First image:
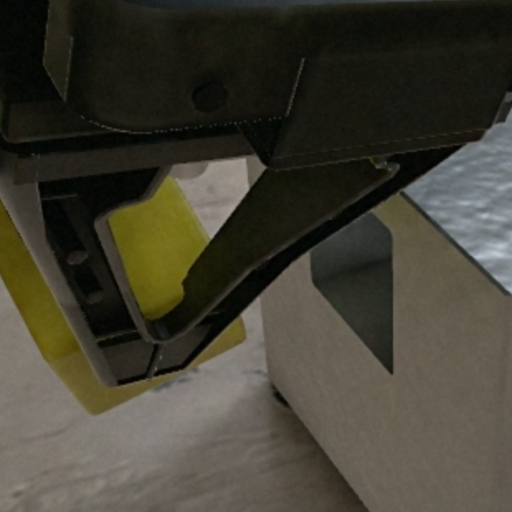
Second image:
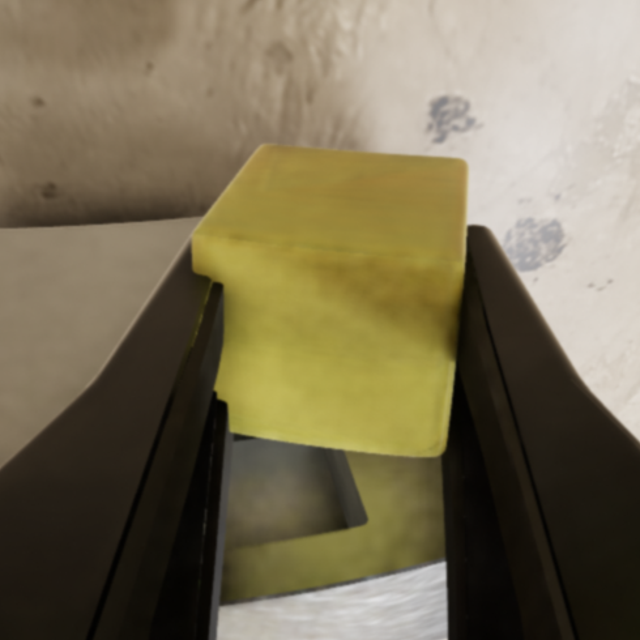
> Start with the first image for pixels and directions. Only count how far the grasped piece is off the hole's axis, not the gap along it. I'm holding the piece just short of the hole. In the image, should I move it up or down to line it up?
down
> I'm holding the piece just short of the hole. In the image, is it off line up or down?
up
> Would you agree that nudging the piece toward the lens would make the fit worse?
No
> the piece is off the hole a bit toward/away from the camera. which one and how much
away, 10.0 mm
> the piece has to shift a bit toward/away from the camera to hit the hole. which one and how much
toward, 10.0 mm
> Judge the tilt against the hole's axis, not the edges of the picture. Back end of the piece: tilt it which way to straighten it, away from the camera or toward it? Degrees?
Toward the camera, 10°
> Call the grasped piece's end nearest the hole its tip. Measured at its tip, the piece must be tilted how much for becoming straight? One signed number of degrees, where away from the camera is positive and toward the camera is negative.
+10°
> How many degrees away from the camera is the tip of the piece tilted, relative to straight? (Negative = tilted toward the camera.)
-10°
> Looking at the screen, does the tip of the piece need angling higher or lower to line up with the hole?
Lower
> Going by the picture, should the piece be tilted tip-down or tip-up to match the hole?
tip-down
